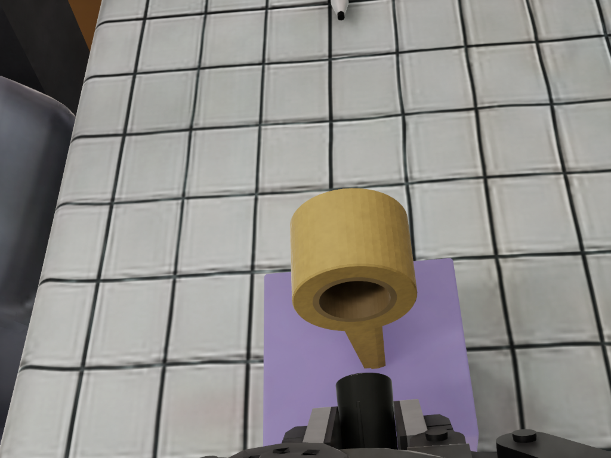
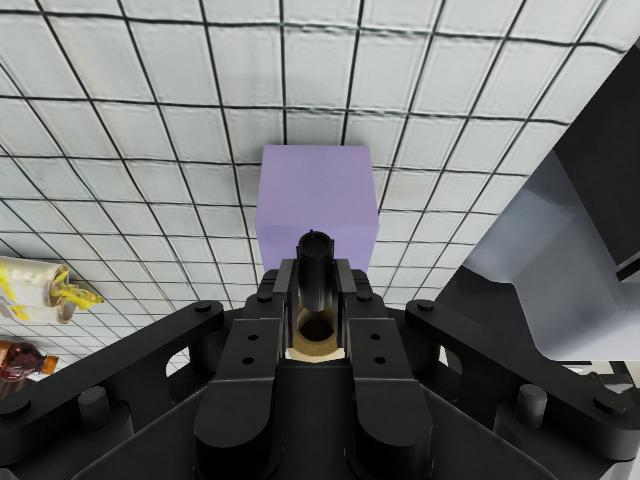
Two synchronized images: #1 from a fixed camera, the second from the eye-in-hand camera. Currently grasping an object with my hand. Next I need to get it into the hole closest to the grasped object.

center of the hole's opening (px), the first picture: (354, 300)
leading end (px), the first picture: (363, 382)
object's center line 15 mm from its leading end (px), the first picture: (368, 434)
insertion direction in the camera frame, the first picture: [-0.03, -0.80, 0.59]
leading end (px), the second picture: (315, 297)
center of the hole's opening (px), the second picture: (316, 322)
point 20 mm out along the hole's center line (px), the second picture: (316, 307)
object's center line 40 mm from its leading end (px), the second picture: (315, 246)
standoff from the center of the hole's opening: 25.5 mm
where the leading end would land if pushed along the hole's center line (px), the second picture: (315, 317)
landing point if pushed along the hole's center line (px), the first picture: (357, 305)

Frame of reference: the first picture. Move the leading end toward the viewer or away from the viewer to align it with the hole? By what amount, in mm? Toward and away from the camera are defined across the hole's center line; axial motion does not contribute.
toward, 2.9 mm

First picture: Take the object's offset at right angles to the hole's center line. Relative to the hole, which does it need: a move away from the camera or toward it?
toward

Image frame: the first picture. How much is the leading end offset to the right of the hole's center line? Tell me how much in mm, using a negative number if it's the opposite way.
0.7

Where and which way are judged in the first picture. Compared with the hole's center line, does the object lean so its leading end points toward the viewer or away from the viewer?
toward

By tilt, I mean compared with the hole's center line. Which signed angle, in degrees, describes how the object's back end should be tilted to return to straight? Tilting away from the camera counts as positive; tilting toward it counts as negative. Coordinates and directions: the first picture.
-5°
